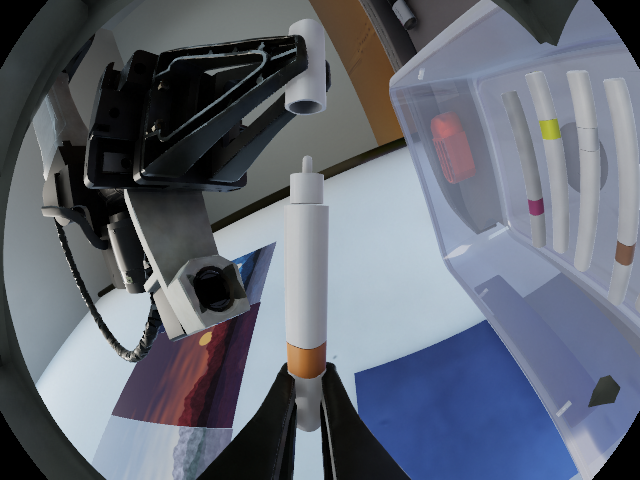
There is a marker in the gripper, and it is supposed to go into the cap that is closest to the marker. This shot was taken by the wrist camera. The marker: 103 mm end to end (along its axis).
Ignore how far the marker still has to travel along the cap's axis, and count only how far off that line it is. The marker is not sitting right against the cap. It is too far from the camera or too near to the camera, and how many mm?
Too near to the camera, by 2.5 mm.
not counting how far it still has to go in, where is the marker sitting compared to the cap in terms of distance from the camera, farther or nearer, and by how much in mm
nearer, 2.5 mm
